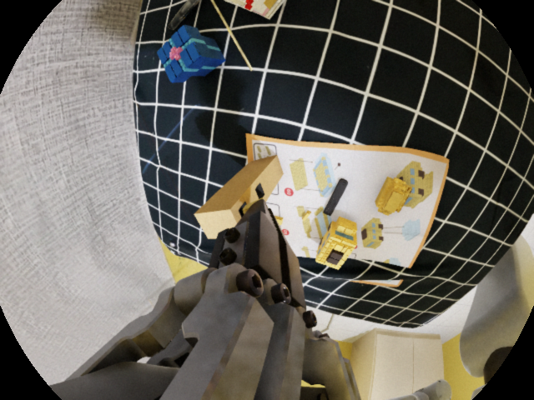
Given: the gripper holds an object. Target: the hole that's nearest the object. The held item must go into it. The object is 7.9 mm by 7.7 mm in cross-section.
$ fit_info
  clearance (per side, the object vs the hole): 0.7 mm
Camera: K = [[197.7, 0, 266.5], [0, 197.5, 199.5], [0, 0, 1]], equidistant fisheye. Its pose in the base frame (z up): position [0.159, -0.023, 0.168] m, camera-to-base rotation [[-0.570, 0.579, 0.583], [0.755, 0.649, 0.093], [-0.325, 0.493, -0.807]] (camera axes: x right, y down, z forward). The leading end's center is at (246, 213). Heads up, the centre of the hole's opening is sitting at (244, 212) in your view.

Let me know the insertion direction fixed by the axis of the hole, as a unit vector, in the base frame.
[0.84, -0.55, 0.00]
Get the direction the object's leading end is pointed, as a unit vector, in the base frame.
[0.91, -0.37, 0.15]
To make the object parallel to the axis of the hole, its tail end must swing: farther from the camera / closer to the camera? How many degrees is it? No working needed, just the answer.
closer, 3°
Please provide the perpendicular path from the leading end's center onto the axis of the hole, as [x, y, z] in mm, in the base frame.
[0.5, 0.7, -3.1]
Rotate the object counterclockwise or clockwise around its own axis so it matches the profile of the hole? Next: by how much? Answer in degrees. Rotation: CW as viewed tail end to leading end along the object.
Unclear from this view: somewhere between 16° clockwise and 17° counterclockwise. I'd look again from closer, or from another side.
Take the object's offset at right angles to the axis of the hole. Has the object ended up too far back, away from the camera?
No
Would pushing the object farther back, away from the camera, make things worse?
No
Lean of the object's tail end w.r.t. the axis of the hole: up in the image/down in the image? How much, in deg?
up, 14°
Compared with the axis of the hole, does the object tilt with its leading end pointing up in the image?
no
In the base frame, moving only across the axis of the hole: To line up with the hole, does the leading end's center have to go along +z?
no
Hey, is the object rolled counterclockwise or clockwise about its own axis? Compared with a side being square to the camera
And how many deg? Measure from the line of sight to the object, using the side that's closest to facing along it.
Unclear from this view: somewhere between 6° clockwise and 26° counterclockwise. A closer look or another angle would help.
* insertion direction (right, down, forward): [-0.89, 0.13, 0.44]
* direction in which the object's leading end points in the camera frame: [-0.85, 0.36, 0.37]
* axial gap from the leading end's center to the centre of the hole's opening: 3 mm
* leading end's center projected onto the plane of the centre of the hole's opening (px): (242, 214)
